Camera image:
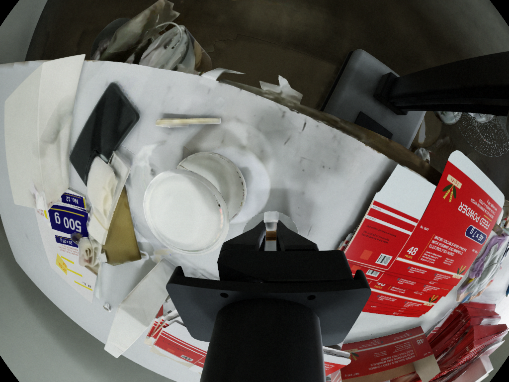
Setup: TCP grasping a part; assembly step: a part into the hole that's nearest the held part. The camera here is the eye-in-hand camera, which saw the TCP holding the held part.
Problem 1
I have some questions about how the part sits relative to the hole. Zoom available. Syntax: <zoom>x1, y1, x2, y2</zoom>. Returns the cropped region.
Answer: <zoom>220, 170, 320, 270</zoom>
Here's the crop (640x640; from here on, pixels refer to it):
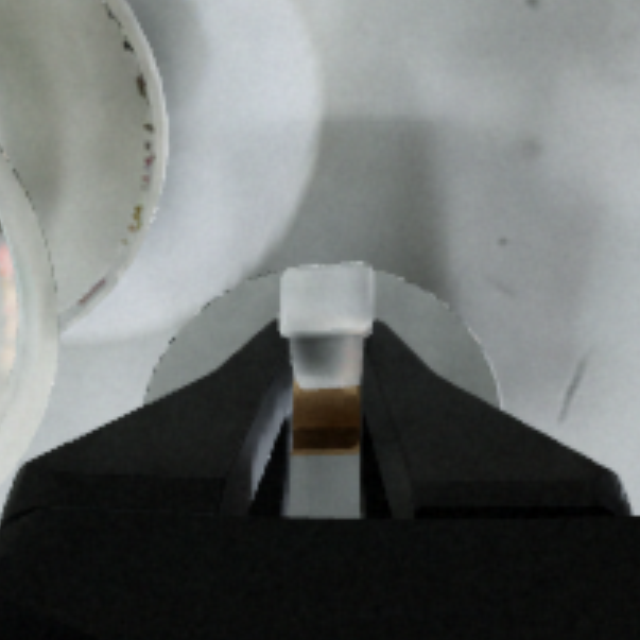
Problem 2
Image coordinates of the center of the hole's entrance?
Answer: [320, 417]
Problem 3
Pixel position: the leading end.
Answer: [329, 361]
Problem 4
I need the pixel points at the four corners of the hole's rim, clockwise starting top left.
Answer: [281, 386], [361, 385], [360, 449], [279, 450]
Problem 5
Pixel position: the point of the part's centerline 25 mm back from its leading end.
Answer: [323, 301]
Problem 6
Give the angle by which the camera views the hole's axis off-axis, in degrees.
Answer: 25 degrees
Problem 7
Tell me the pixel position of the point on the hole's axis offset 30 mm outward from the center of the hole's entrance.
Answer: [308, 328]
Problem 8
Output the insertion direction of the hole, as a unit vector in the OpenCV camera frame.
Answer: [0.12, 0.60, 0.79]
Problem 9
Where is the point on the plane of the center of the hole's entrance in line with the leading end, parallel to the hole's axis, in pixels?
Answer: [335, 413]
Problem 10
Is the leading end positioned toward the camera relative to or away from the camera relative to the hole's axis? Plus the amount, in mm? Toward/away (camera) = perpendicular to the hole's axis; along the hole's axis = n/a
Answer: Away, 0.4 mm
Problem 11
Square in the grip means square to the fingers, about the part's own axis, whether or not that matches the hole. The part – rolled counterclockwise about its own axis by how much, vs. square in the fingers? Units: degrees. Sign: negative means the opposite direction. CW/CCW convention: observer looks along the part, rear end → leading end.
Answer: 1
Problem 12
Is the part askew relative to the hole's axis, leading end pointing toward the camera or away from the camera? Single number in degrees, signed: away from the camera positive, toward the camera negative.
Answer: 9
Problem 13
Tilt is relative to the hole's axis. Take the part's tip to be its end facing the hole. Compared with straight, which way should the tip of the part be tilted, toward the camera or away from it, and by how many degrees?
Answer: Toward the camera, 9°
